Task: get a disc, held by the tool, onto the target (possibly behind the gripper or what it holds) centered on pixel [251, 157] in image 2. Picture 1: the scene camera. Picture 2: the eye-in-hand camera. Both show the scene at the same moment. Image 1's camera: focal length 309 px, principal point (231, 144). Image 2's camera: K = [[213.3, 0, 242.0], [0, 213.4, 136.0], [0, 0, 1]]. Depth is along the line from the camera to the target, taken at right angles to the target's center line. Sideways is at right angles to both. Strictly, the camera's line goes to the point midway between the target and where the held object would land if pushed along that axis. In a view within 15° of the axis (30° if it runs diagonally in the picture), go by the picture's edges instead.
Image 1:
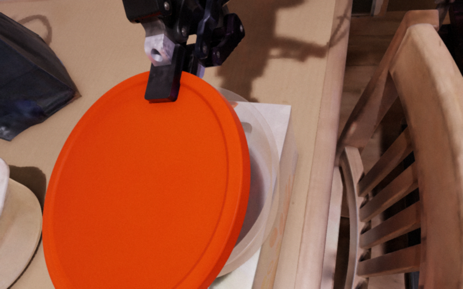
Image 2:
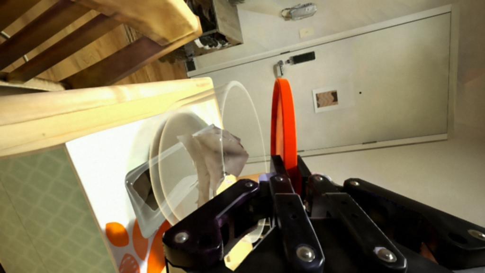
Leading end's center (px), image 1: (137, 185)
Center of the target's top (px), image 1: (172, 170)
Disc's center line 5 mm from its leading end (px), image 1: (131, 184)
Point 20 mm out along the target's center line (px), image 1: (159, 158)
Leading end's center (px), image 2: (274, 155)
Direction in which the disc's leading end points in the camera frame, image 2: [-1.00, 0.00, 0.07]
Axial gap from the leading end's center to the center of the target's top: 20.2 mm
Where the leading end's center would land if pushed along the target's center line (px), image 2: (256, 157)
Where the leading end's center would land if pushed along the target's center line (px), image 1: (151, 195)
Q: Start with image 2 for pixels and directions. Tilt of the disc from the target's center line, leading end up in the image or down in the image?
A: Up
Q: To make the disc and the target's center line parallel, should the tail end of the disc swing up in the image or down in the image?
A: Up
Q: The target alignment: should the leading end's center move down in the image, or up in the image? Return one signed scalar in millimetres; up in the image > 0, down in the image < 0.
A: +0.7
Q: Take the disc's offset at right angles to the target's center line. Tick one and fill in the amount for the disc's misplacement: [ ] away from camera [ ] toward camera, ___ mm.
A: Away from camera, 22.2 mm
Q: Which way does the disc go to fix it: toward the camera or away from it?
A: Toward the camera, 22.2 mm.
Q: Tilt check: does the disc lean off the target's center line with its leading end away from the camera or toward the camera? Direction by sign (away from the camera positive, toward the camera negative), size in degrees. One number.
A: -13
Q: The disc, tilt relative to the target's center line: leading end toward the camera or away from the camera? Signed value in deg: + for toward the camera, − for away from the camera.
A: +13
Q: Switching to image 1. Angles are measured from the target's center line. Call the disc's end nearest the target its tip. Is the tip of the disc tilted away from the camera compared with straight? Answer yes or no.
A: no
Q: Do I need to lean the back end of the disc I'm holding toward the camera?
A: Yes.
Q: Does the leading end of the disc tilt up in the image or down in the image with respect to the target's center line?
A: Up
